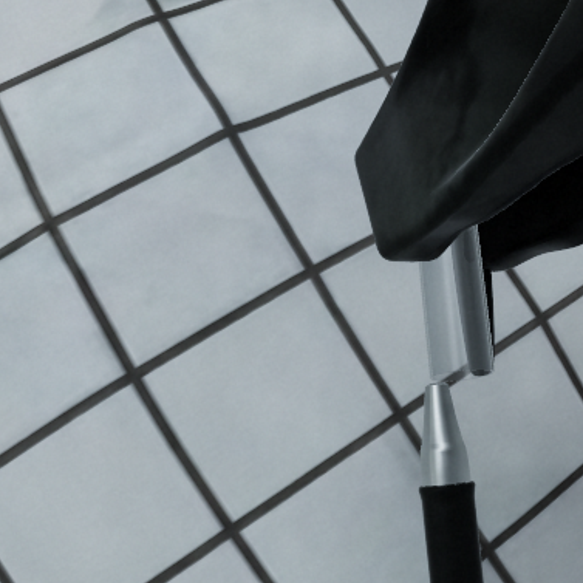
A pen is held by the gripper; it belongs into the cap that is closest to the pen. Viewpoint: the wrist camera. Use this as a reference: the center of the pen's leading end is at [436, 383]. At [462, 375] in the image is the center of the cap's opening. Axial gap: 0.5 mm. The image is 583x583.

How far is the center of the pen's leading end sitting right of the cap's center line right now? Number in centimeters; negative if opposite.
-0.40
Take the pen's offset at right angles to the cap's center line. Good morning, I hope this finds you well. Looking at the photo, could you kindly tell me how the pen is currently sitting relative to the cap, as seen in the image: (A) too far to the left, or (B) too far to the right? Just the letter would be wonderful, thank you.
A
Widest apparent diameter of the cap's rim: 61 px
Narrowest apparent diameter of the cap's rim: 9 px
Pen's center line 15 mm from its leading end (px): [446, 482]
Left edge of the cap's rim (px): [432, 378]
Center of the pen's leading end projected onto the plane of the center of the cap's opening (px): [436, 380]
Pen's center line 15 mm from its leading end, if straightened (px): [447, 482]
